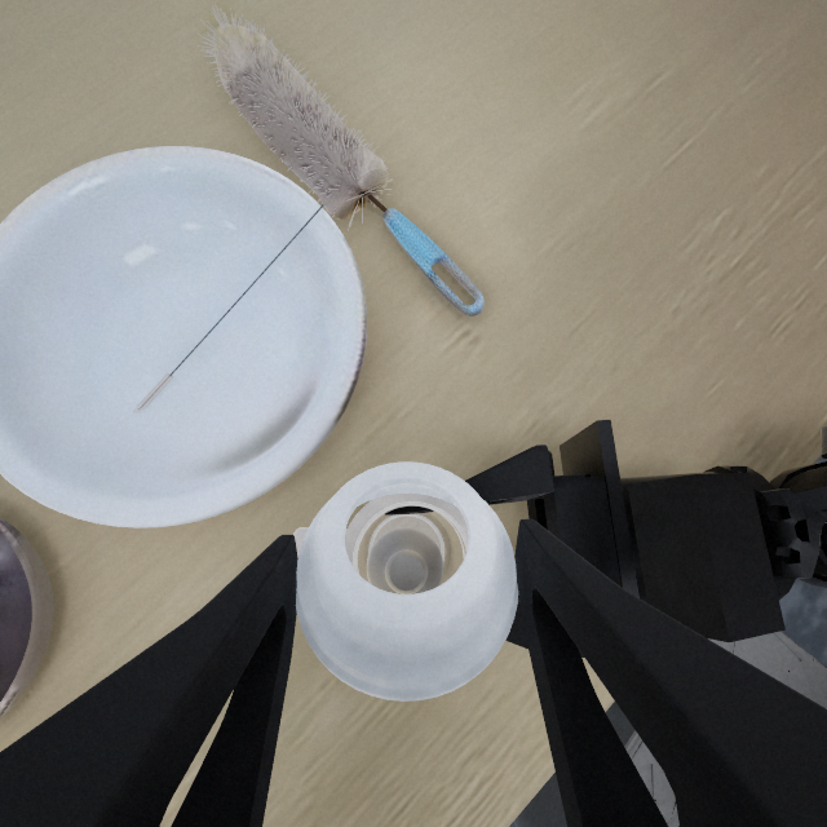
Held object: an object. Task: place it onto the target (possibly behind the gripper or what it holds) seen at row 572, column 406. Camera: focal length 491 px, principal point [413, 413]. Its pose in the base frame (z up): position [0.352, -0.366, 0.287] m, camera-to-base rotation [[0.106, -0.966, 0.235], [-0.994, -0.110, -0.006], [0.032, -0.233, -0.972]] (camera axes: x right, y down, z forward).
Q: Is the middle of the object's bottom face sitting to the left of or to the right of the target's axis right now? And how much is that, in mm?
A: Left, 0.4 mm
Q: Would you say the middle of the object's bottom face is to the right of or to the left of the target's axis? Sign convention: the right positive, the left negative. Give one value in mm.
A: -0.4
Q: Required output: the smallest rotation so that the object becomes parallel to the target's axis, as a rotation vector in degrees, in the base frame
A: [4, -27, 0]
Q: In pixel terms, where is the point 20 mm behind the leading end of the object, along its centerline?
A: [407, 539]
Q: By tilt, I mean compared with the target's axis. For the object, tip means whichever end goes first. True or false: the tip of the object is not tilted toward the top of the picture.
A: True
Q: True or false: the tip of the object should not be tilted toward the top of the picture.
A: False
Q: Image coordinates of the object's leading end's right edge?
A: [515, 576]
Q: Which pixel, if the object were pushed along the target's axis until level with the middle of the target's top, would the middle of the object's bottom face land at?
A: [405, 570]
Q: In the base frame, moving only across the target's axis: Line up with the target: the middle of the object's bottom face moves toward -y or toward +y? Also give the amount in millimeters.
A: -y, 0.5 mm
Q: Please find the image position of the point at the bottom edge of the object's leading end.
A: [406, 702]
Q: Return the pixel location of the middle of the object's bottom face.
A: [406, 577]
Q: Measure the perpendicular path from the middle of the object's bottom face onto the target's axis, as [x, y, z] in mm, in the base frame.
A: [-0.5, -0.5, 0.0]
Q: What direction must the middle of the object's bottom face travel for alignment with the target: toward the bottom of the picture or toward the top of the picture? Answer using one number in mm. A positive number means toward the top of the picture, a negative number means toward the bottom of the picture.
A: -0.5
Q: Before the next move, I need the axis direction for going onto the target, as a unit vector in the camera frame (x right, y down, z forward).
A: [-0.03, 0.23, 0.97]
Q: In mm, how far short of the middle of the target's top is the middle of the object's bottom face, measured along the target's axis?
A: Hard to tell when looking along the axis: roughly 19 to 34 mm. A look from the side would settle it.
